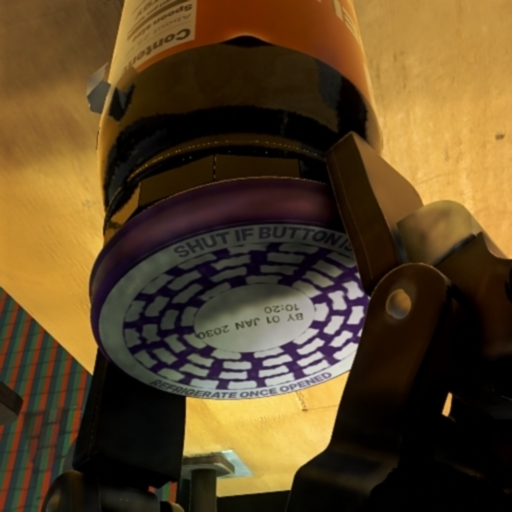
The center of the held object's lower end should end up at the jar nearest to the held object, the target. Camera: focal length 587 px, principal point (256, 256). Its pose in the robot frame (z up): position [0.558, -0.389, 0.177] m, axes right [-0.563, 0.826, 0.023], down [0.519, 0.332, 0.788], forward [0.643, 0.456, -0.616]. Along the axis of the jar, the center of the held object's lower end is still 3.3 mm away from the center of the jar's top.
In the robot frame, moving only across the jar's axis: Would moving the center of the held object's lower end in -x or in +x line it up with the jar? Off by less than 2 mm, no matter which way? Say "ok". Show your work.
Move right ≈ -1.7 mm, along [-0.56, 0.83, 0.00]
Move away from the camera ≈ 0.0 mm, along [0.83, 0.56, 0.00]
x: -1.7 × -0.56 + 0.0 × 0.83 = 1.0 mm
So: ok

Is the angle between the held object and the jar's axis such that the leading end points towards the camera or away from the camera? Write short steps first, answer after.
If it were straight, the held object would be seen about 55° from end-on
It's seen about 54° from end-on
Its rear end leans 55 - 54 = 1° towards the camera, so its leading end points away from the camera
So: away

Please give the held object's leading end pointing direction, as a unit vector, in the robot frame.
[0.08, -0.06, -1.00]

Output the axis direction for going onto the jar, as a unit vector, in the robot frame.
[0.00, 0.00, -1.00]

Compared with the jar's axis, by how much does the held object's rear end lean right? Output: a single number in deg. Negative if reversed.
5

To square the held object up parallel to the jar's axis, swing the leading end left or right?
right

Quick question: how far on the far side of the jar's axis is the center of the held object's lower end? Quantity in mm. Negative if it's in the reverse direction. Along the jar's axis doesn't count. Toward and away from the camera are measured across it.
0.0

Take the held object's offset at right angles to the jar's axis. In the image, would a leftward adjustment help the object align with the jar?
Yes

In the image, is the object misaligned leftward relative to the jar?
No
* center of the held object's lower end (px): (250, 291)
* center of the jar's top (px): (242, 279)
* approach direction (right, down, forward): [-0.02, -0.79, 0.62]
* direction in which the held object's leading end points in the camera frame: [-0.11, -0.76, 0.64]
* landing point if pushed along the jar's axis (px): (250, 279)
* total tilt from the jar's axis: 5°
